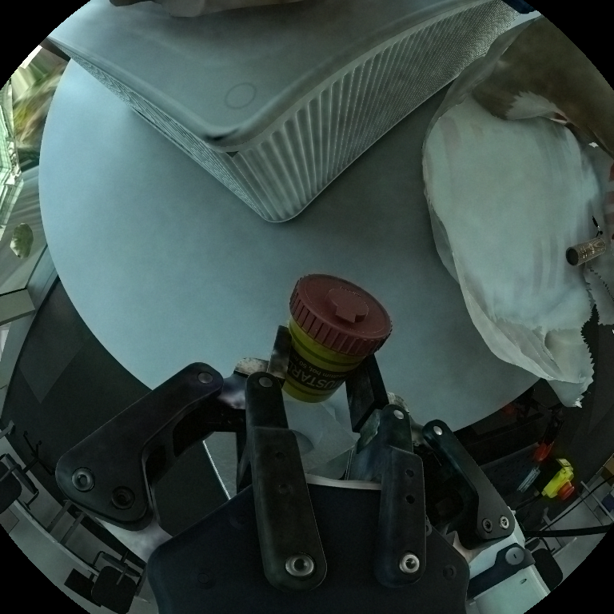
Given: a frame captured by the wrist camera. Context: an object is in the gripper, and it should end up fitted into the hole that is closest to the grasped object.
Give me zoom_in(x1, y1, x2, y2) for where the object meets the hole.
zoom_in(130, 210, 440, 520)
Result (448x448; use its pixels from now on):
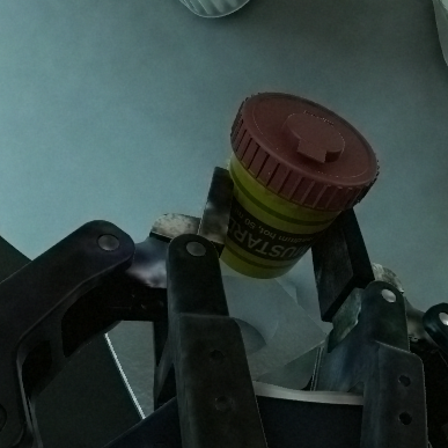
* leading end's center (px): (253, 240)
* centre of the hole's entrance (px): (226, 313)
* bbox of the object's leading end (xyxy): [207, 206, 296, 280]
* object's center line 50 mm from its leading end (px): (307, 143)
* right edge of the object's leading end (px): (296, 253)
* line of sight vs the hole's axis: 35.2 deg
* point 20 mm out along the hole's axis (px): (228, 286)
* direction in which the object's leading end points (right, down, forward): [-0.35, 0.78, 0.52]
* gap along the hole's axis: 36.6 mm
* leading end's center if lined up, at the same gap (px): (230, 258)
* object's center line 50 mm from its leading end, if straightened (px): (268, 127)
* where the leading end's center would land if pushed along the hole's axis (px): (245, 296)
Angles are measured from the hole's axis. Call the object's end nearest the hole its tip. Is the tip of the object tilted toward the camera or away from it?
away
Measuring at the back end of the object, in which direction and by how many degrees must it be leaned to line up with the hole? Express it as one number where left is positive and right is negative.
+15.1°
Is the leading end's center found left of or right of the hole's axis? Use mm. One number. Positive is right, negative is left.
7.9
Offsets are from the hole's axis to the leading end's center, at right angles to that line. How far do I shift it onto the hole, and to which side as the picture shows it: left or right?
7.9 mm to the left
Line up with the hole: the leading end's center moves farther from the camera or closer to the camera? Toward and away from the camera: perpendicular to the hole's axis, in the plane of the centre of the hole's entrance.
closer
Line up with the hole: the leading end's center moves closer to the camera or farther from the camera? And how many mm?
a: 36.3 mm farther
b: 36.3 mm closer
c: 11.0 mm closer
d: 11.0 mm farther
c
